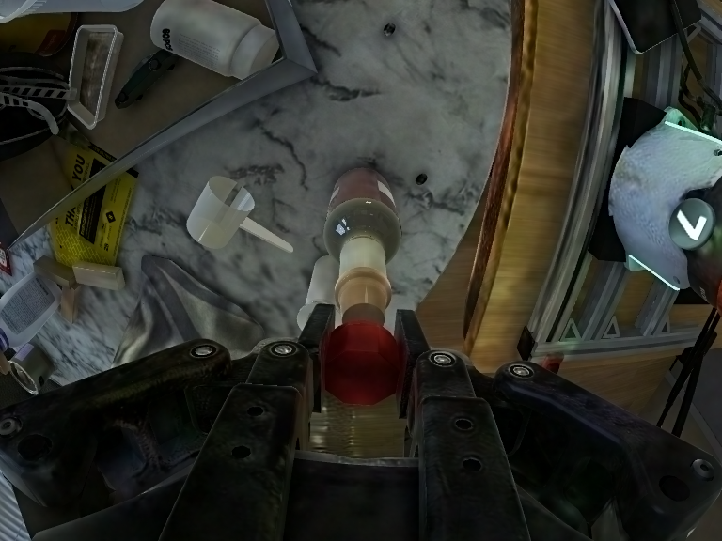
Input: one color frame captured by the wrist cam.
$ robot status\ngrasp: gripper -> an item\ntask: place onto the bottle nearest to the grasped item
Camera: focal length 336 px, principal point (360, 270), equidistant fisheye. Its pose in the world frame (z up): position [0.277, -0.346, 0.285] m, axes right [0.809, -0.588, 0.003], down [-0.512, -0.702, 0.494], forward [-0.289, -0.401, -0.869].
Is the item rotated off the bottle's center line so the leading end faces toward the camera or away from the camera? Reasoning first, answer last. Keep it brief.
Leading end at (361, 349)
10 mm back along its center line: (360, 369)
If it were straight, that would be at (361, 370)
The difference has a component of 1.3 px toward the camera
At about 2.18 px/mm, that's 1.3 / 2.18 = 0.6 mm
Its back end leans asin(0.6 / 10) = 3° that way, so its leading end points away from the camera
So: away
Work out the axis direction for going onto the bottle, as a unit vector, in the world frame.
[0.00, 0.00, -1.00]
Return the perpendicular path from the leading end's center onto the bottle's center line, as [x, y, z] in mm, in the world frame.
[-4.4, -7.5, 0.0]
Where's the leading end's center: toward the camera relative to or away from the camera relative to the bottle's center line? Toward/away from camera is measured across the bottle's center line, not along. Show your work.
Leading end at (361, 349), bottle at (363, 320)
Gap along the axis ≈ 26.5 mm
Pushed straight on, it lands at (361, 303)
Its miss has a component of 17.1 px toward the camera
Scale that way ≈ 1.98 px/mm
Offset = 17.1 / 1.98 = 8.6 mm
So: toward
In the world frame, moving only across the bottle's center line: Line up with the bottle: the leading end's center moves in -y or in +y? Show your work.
Move right ≈ 0.7 mm, along [0.81, -0.58, 0.00]
Move away from the camera ≈ 8.7 mm, along [-0.58, -0.81, 0.00]
y: 0.7 × -0.58 + 8.7 × -0.81 = -7.5 mm
So: -y
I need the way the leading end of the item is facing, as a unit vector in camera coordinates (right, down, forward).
[0.03, -0.44, 0.90]
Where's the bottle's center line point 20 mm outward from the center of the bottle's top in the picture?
(363, 354)
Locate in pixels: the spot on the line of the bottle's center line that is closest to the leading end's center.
(363, 367)
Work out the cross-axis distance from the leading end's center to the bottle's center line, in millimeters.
8.7
